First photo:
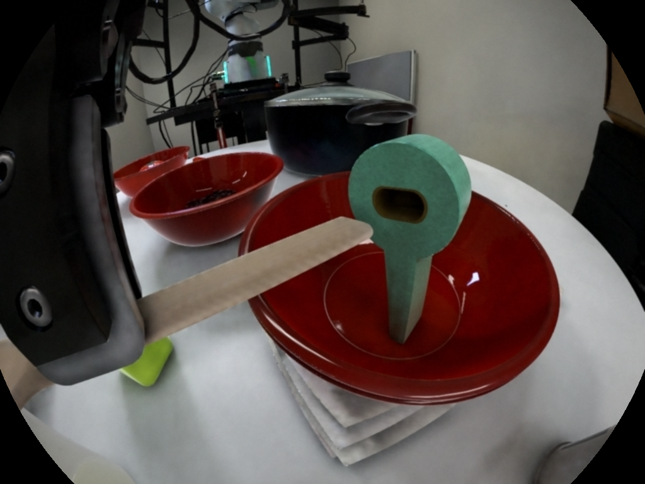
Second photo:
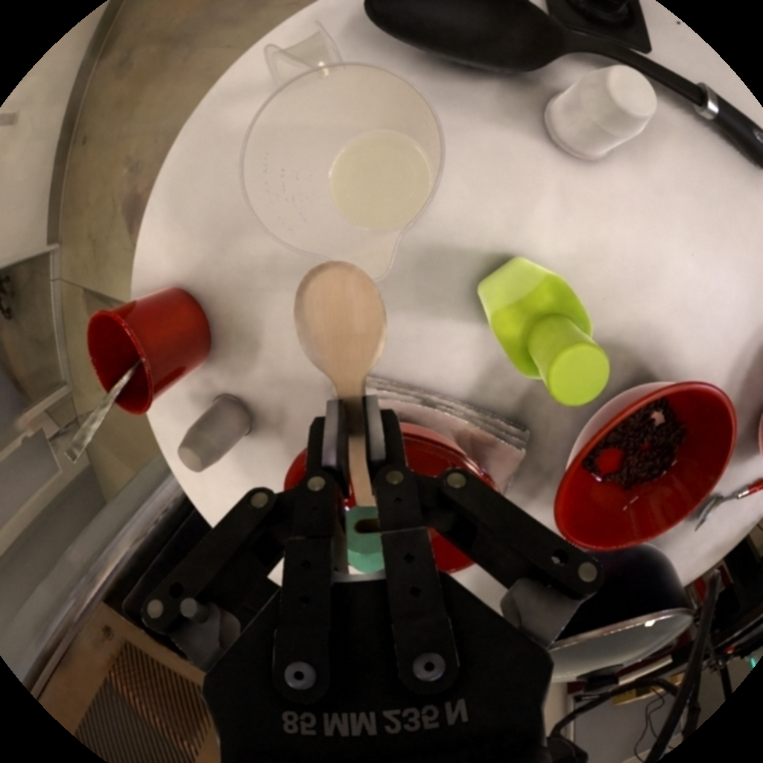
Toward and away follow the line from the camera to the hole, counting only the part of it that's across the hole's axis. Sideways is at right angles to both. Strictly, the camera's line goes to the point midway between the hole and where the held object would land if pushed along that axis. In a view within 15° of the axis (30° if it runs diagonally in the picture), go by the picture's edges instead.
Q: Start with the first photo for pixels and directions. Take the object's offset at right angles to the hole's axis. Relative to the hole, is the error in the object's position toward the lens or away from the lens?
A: Away from the lens
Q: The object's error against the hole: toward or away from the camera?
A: Away
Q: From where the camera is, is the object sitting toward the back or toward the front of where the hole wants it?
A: back
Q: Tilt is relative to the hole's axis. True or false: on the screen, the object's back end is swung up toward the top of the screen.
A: True
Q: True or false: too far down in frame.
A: False
